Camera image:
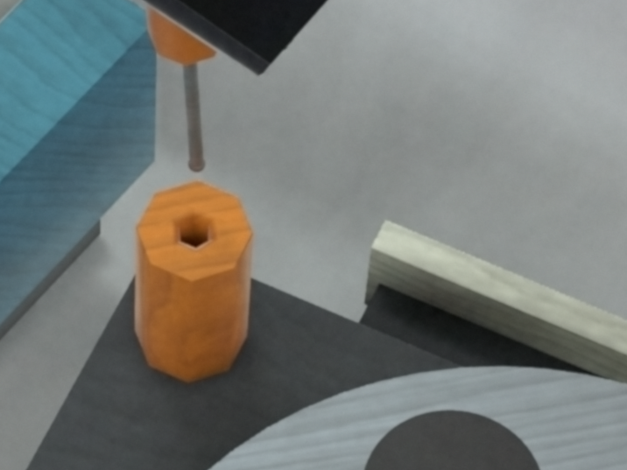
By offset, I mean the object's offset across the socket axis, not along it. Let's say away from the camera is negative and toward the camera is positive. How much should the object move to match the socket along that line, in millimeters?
+9.4 mm
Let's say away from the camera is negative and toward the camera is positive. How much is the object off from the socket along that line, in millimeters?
-9.4 mm
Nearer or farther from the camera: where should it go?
nearer
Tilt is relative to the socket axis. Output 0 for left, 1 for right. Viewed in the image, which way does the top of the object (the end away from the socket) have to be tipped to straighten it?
1
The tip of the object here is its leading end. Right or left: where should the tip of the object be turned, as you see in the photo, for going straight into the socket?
left
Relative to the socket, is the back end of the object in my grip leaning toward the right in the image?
No
